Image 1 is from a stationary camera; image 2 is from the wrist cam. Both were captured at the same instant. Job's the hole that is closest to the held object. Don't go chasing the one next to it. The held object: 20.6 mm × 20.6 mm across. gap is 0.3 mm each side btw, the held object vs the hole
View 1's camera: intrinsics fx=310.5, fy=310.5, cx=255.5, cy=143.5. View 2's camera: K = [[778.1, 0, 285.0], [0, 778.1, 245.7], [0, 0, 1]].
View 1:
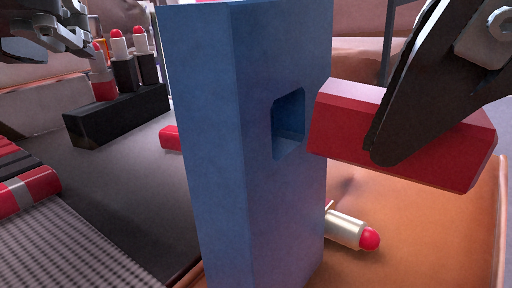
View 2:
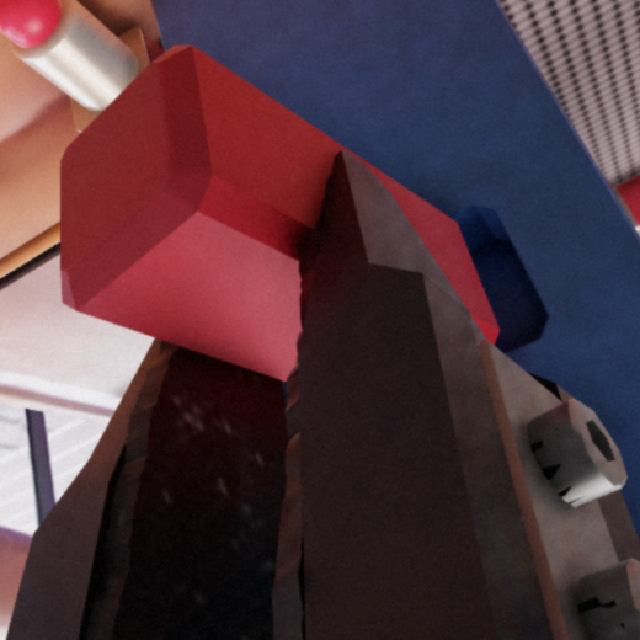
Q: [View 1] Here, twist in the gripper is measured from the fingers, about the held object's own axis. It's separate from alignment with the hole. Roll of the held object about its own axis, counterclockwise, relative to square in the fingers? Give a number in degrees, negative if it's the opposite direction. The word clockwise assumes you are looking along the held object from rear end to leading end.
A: -2
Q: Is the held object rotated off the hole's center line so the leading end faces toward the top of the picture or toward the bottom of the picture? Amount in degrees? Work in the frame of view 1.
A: Up, 3°
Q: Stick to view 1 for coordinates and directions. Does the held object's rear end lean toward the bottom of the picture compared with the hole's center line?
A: Yes
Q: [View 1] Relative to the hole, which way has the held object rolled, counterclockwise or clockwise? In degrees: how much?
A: Clockwise, 1°
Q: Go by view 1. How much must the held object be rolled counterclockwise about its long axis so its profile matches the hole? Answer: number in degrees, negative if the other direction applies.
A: 1
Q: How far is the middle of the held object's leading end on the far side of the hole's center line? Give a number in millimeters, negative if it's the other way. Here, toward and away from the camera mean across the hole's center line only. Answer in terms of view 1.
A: 2.4
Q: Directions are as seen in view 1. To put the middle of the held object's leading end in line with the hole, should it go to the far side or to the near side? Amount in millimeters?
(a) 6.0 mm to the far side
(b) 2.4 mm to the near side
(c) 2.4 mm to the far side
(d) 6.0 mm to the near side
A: b
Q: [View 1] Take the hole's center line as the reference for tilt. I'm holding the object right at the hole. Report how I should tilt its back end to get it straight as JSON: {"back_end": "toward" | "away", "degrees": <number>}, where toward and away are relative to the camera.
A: {"back_end": "toward", "degrees": 17}
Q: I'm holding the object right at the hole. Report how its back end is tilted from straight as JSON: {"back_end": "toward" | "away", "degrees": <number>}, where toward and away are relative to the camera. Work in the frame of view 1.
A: {"back_end": "away", "degrees": 17}
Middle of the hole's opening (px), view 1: (289, 123)
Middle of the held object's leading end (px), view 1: (318, 114)
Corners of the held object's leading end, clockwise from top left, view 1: (330, 75), (319, 129), (304, 155), (316, 93)
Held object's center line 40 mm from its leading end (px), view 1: (454, 146)
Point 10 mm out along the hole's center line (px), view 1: (316, 129)
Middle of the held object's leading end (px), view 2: (410, 314)
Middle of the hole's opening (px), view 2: (448, 294)
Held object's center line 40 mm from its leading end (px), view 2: (165, 192)
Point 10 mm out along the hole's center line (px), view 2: (427, 272)
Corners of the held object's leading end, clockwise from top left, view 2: (334, 288), (452, 209), (506, 346), (368, 421)
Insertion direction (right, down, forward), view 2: [0.45, 0.33, 0.83]
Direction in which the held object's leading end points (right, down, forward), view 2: [0.68, 0.34, 0.64]
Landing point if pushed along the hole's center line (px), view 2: (430, 330)
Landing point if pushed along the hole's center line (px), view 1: (295, 110)
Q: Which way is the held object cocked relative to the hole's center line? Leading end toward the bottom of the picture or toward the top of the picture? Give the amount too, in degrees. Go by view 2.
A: Down, 4°
